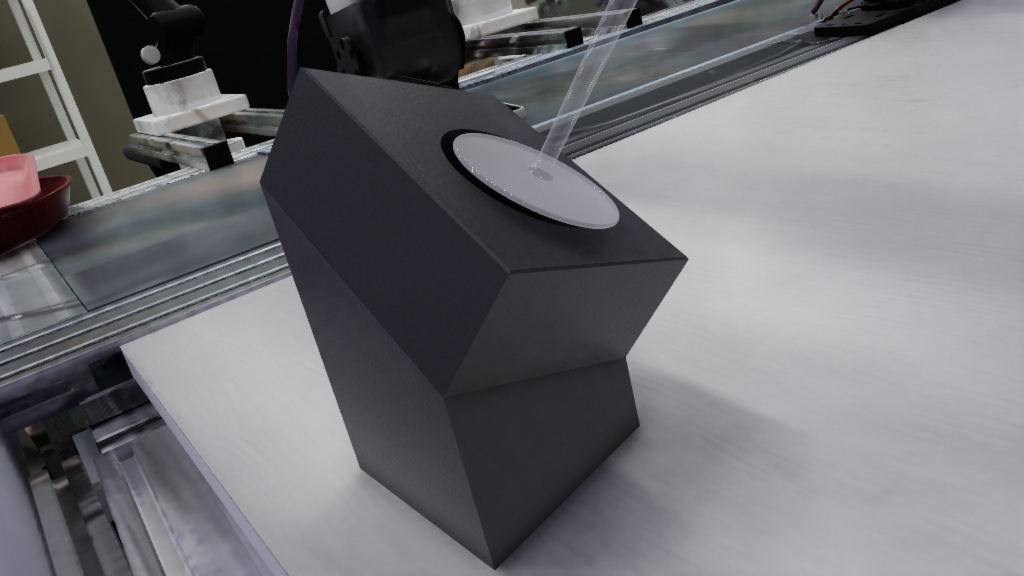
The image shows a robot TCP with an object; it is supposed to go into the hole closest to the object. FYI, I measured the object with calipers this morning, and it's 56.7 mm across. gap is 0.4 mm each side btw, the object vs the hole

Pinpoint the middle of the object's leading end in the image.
[536, 181]

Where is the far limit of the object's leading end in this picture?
[546, 159]

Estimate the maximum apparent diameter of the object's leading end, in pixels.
182

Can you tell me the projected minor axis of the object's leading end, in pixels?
53

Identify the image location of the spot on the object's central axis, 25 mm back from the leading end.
[571, 109]

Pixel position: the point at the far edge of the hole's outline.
[536, 151]

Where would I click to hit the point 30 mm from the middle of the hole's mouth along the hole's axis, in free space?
[565, 93]

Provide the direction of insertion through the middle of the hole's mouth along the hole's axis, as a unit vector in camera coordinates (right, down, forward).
[-0.43, 0.79, 0.45]

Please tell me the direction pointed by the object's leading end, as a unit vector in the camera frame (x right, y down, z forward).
[-0.41, 0.82, 0.40]

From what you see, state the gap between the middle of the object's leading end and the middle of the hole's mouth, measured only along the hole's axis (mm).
3.4

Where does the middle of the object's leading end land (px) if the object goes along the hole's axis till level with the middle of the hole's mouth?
[531, 190]

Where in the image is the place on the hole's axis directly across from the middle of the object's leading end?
[527, 167]

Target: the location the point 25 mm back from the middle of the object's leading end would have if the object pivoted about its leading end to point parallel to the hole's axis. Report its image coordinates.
[572, 111]

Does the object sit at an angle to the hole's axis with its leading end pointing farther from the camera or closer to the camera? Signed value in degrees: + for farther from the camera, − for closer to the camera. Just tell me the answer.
-3

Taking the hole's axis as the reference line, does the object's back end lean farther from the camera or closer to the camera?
Farther

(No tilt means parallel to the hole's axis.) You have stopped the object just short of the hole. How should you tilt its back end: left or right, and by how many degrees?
Right, 2°

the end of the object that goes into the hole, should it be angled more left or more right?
left

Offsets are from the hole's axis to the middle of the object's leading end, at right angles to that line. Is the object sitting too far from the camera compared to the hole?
No

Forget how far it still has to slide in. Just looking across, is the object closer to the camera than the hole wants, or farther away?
closer
